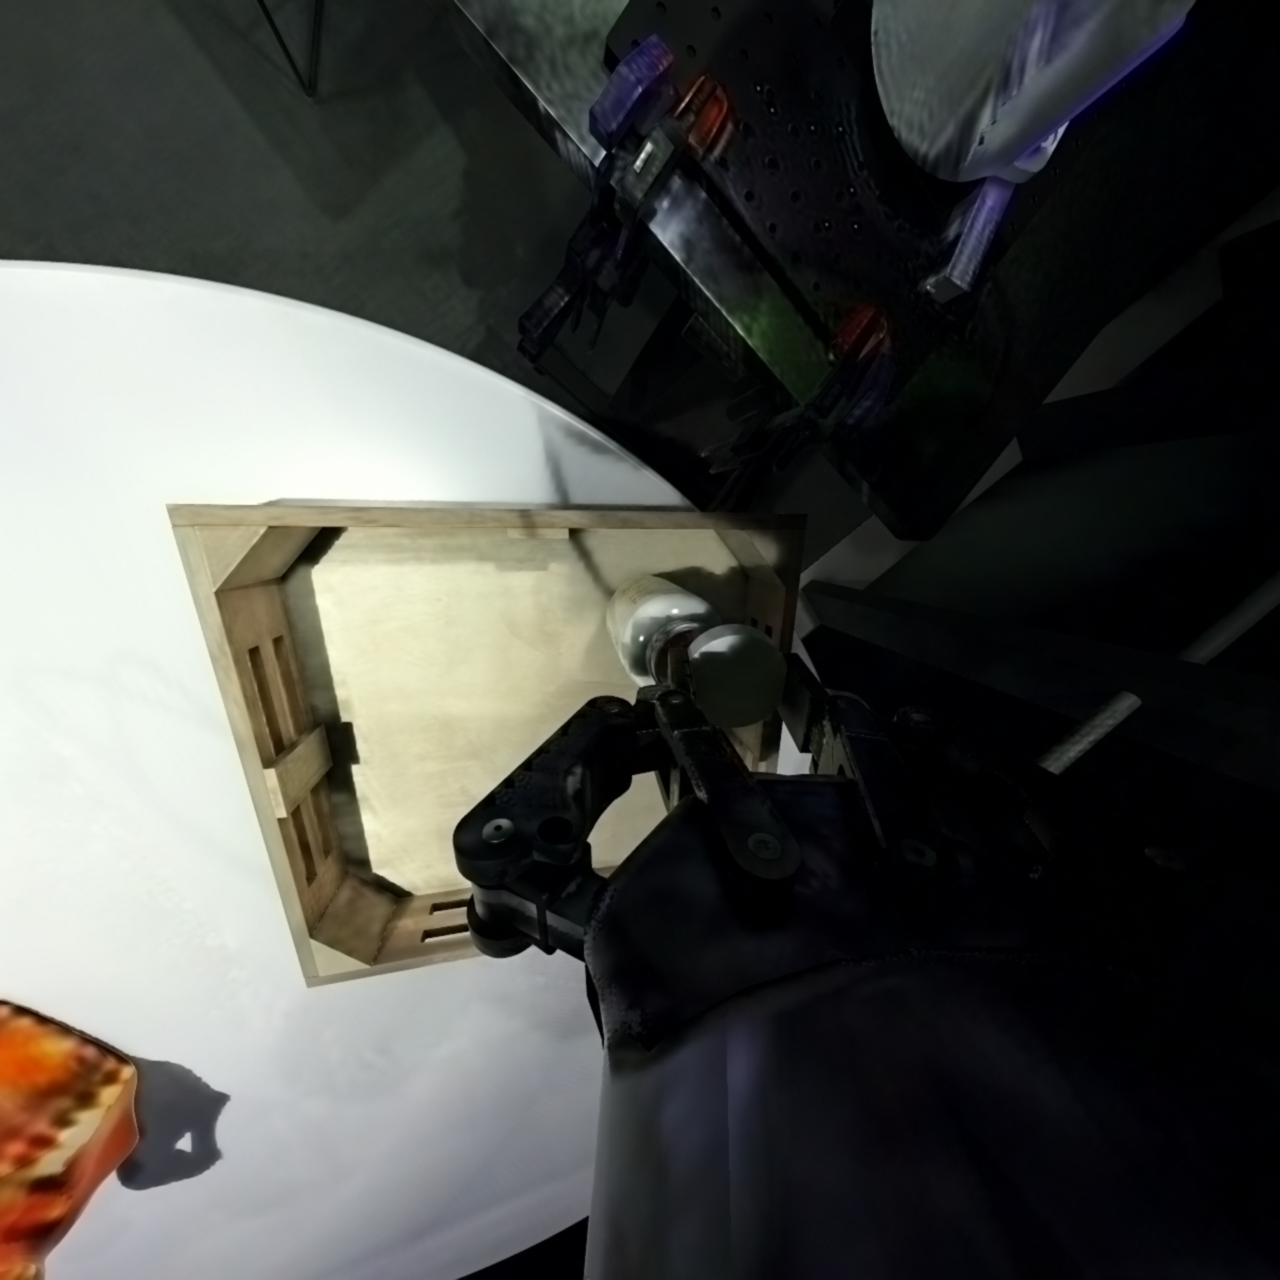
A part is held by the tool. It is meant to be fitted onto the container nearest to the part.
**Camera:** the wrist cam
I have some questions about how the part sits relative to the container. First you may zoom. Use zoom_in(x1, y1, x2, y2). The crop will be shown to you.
zoom_in(630, 540, 860, 770)
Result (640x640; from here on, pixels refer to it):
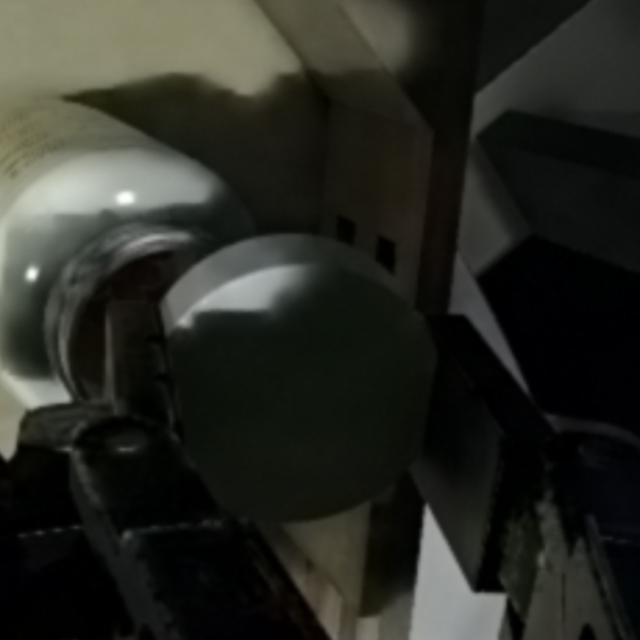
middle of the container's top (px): (166, 341)
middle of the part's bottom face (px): (279, 363)
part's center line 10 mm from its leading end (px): (292, 396)
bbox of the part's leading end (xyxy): [140, 232, 420, 483]
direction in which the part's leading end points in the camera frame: [0.03, -0.37, 0.93]
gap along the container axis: 27.2 mm
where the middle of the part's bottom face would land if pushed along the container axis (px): (213, 306)
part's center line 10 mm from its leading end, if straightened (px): (309, 389)
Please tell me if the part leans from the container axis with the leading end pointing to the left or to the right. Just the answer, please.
right
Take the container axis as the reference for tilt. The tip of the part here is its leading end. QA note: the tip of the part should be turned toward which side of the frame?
Left
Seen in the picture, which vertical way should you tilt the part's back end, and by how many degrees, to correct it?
Up, 5°
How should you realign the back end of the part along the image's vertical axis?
Tilt it up
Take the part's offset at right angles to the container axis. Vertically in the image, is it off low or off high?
High
